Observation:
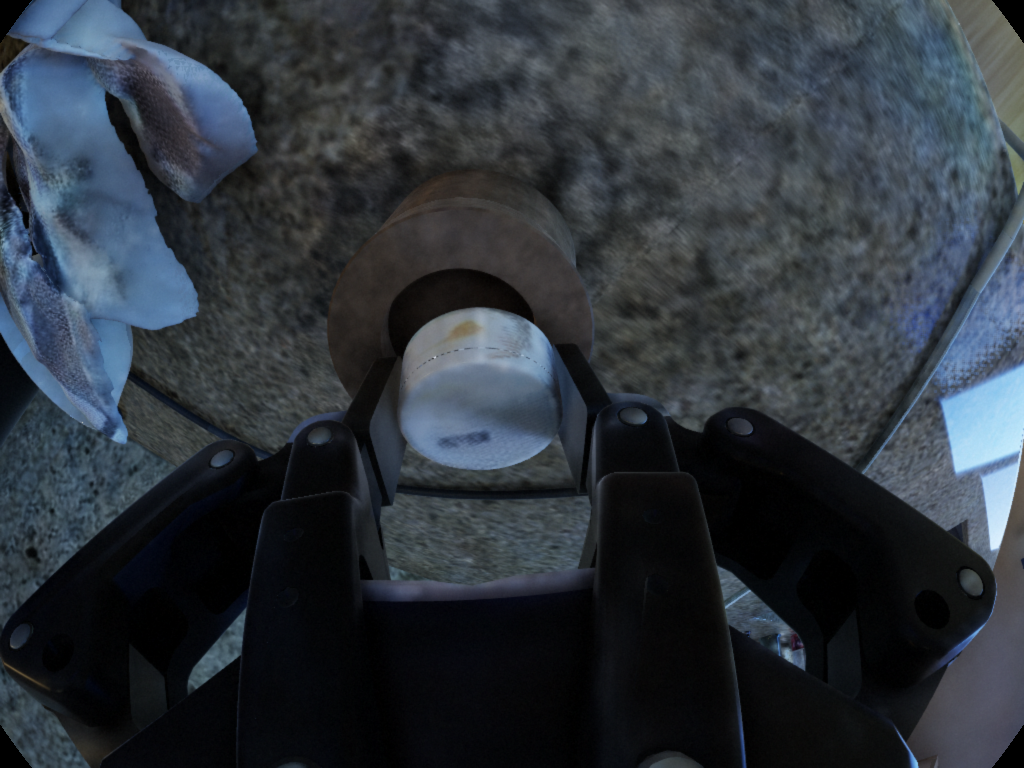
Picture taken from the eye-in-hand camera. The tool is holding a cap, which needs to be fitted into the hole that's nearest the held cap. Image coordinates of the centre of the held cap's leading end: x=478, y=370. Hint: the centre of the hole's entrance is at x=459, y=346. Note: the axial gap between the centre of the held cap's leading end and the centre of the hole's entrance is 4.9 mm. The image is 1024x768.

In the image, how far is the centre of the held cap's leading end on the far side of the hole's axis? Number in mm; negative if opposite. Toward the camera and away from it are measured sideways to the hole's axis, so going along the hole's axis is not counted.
+5
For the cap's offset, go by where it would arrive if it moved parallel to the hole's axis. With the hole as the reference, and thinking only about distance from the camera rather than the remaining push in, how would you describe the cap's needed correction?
Closer to the camera
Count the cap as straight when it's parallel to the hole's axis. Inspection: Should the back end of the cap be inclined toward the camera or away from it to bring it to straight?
The back end should be inclined 13° toward the camera.
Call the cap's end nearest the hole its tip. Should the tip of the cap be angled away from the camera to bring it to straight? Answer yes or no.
yes
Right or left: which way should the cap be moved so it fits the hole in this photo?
left
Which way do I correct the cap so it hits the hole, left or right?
left
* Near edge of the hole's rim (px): x=461, y=268
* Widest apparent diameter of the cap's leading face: 152 px
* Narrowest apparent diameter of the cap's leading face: 113 px
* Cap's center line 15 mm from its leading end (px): x=480, y=412
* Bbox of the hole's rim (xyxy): [380, 268, 539, 411]
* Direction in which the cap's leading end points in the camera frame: [-0.07, -0.70, 0.71]
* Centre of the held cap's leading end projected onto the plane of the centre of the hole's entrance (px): x=478, y=361
